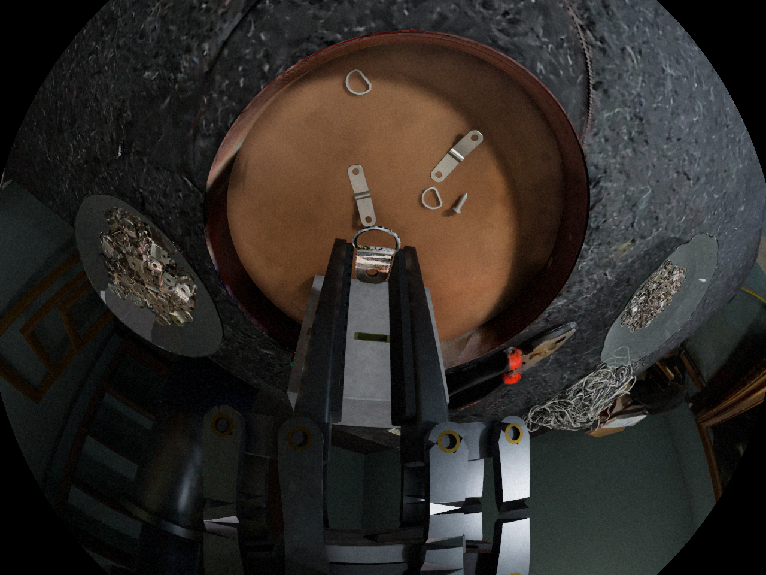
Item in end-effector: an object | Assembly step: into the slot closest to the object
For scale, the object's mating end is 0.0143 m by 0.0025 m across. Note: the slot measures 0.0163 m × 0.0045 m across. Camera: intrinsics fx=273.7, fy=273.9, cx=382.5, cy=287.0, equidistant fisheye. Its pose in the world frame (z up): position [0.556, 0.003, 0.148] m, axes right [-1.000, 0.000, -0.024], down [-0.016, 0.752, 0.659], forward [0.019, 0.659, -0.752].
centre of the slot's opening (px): (372, 337)
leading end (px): (370, 283)
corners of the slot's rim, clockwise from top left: (357, 332), (386, 335), (387, 341), (357, 339)
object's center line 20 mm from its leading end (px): (375, 248)
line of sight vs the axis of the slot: 38°
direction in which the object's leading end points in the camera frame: [-0.14, 0.66, 0.74]
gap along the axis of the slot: 42 mm
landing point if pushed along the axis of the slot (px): (361, 341)
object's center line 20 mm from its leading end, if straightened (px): (376, 244)
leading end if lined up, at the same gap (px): (383, 279)
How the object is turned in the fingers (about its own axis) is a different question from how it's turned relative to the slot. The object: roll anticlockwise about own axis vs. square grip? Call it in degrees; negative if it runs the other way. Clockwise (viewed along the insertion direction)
-2
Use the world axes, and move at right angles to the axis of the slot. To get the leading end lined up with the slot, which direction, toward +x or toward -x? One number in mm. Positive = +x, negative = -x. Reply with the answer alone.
-6
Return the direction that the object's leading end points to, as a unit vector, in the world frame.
[0.14, 0.98, -0.12]
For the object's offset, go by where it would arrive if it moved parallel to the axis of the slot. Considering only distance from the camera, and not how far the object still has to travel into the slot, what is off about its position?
It is too close to the camera
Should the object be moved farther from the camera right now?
Yes
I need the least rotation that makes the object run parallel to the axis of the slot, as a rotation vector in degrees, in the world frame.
[7, -1, 0]
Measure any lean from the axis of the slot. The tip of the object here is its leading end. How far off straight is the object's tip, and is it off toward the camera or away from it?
7°, away from the camera
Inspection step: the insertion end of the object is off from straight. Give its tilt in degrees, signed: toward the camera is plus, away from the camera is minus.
-7°
